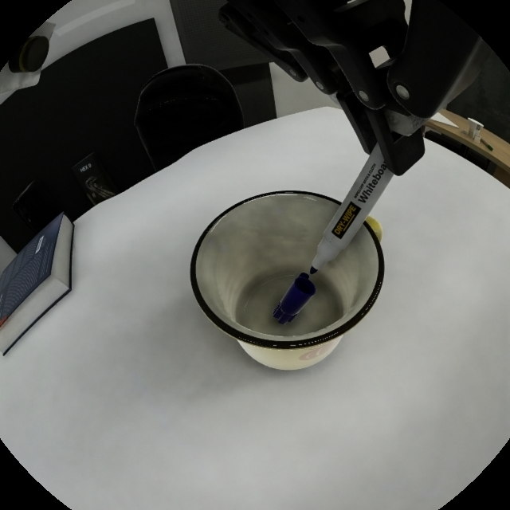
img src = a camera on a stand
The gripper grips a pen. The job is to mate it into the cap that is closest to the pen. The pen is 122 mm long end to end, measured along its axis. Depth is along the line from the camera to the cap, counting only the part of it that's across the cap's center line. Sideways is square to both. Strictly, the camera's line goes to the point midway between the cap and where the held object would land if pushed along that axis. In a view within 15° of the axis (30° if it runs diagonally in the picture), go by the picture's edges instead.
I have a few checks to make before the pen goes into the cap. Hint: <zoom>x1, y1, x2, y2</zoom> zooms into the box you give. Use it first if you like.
<zoom>280, 220, 380, 320</zoom>
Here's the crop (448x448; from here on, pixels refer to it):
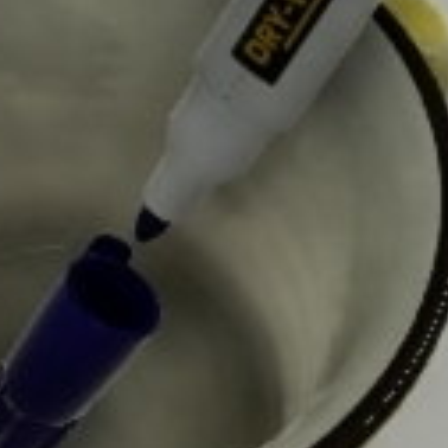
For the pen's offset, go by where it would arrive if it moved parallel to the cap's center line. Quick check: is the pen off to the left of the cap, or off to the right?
It's off to the left.
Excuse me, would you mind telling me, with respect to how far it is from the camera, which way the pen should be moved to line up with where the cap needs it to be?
Nearer the camera
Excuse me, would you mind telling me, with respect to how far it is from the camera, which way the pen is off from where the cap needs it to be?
Too far from the camera
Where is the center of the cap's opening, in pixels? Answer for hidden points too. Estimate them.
(114, 294)
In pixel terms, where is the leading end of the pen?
(138, 240)
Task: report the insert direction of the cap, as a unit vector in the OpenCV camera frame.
[-0.32, 0.71, 0.63]
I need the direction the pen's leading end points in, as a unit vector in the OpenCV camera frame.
[-0.33, 0.71, 0.62]
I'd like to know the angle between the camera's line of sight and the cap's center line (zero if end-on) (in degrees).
51.0 degrees
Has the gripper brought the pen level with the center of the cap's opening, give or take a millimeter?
No
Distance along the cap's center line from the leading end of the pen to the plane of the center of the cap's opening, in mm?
8 mm
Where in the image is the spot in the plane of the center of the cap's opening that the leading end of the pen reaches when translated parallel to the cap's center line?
(112, 276)
